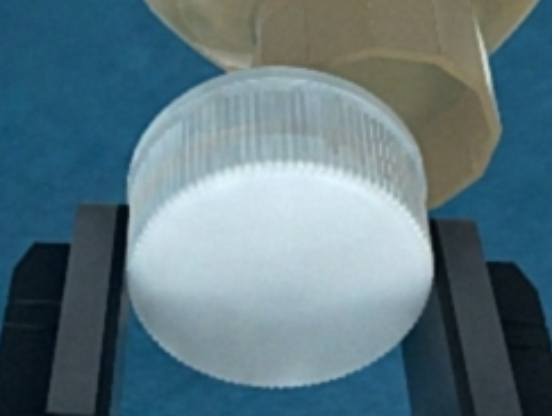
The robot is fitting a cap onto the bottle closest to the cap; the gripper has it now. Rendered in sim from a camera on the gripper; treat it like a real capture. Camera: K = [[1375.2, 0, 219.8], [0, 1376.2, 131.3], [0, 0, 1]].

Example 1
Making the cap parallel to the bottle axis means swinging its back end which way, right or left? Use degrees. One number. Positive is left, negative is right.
1
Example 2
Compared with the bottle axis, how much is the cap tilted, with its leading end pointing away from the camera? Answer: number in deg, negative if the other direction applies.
9
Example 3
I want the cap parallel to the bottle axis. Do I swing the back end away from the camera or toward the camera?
away
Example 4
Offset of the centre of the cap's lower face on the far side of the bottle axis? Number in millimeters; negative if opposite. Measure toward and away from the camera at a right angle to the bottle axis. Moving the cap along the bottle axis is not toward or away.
1.0
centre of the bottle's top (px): [376, 140]
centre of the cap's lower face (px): [275, 188]
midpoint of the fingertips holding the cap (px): [272, 293]
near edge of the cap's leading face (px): [262, 65]
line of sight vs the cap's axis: 39°
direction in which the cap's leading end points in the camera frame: [0.01, -0.59, 0.80]
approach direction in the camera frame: [0.00, -0.71, 0.71]
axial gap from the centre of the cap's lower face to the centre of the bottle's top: 6.3 mm
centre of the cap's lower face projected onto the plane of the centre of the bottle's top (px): [274, 153]
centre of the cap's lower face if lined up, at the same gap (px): [380, 175]
